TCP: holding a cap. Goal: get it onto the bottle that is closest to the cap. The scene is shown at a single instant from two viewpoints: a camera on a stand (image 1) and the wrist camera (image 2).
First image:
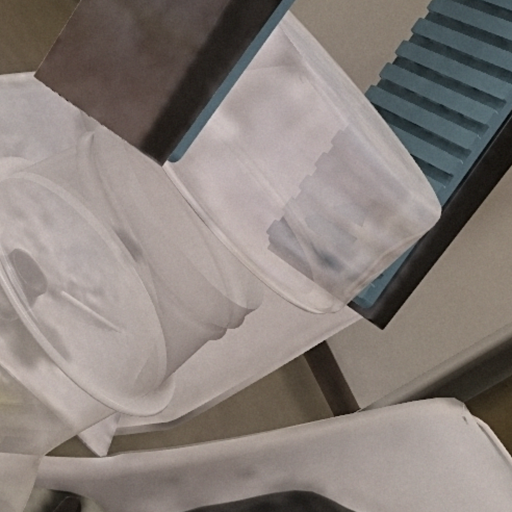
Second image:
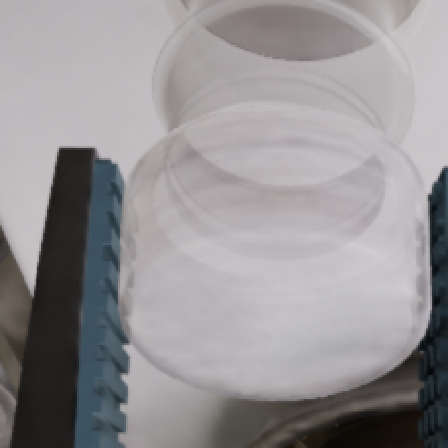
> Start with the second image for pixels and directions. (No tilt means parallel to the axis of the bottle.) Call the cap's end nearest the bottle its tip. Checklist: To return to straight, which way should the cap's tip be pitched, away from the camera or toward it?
The tip should be pitched 4° away from the camera.

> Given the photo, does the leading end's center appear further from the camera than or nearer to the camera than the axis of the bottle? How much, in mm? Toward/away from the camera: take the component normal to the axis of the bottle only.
nearer, 1.6 mm

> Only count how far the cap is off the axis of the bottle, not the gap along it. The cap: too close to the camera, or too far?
Too close
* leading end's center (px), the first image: [231, 191]
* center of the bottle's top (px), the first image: [177, 220]
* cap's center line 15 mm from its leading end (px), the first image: [317, 119]
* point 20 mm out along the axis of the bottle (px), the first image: [298, 138]
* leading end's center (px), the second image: [275, 207]
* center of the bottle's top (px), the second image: [275, 171]
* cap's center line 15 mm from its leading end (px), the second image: [275, 296]
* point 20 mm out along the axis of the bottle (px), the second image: [265, 275]
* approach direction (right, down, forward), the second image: [0.08, -0.71, 0.70]
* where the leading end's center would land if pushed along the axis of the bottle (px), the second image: [279, 164]
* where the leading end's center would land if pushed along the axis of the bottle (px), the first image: [178, 226]

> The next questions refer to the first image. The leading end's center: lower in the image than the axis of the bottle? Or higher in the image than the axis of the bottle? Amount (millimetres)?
lower, 0.8 mm

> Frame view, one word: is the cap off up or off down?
down
